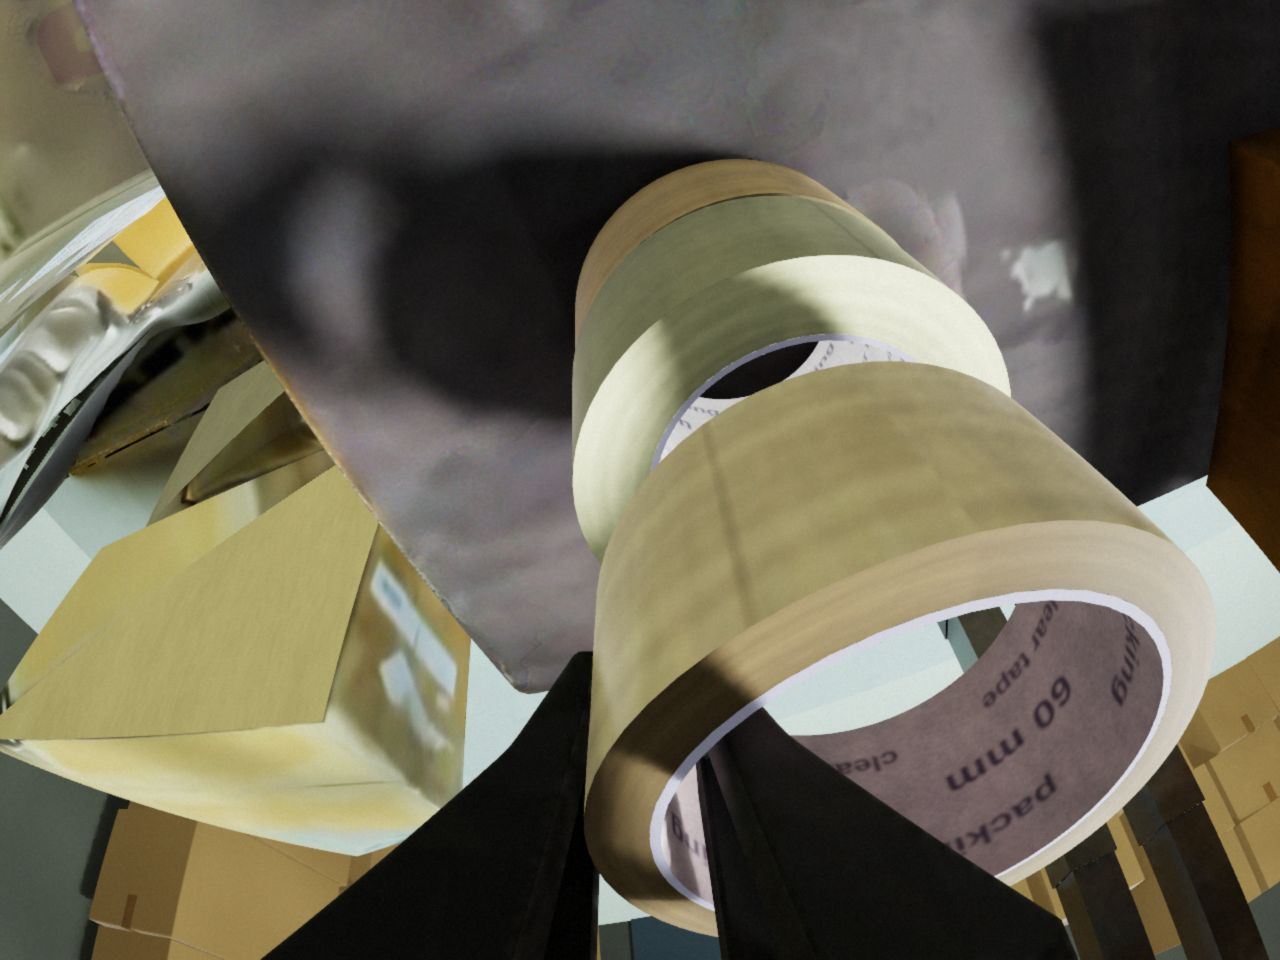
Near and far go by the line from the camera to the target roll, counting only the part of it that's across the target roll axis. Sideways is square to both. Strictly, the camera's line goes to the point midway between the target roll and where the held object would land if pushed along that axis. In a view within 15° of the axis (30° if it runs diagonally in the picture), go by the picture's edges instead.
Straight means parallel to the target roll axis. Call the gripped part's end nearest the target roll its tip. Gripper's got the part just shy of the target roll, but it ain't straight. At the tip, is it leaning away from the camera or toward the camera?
Away
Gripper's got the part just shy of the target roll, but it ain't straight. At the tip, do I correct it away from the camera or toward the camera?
Toward
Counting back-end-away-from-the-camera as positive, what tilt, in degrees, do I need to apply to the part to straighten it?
11 degrees
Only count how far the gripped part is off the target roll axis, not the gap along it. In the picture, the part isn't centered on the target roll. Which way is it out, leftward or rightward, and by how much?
Leftward, 2 mm
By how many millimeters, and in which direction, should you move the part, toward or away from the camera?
5 mm away from the camera
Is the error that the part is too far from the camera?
No
